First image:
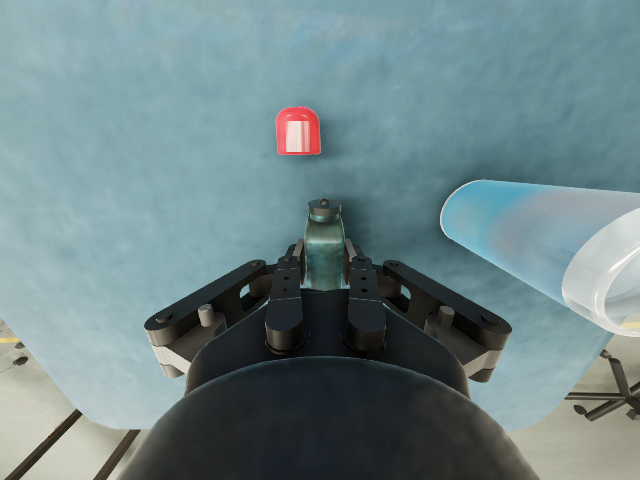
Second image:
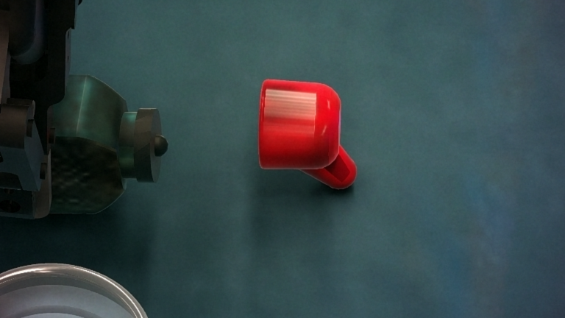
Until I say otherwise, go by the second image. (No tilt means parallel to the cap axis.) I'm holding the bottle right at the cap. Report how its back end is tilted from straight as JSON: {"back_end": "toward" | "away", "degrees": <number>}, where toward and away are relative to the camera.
{"back_end": "away", "degrees": 3}
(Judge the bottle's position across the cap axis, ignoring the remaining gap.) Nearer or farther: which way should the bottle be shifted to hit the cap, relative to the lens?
Farther
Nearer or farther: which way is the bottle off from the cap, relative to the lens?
Nearer
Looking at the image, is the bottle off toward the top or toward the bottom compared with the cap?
It's off toward the bottom of the image.
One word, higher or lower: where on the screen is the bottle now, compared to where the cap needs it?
lower
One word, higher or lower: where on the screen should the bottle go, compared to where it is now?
higher
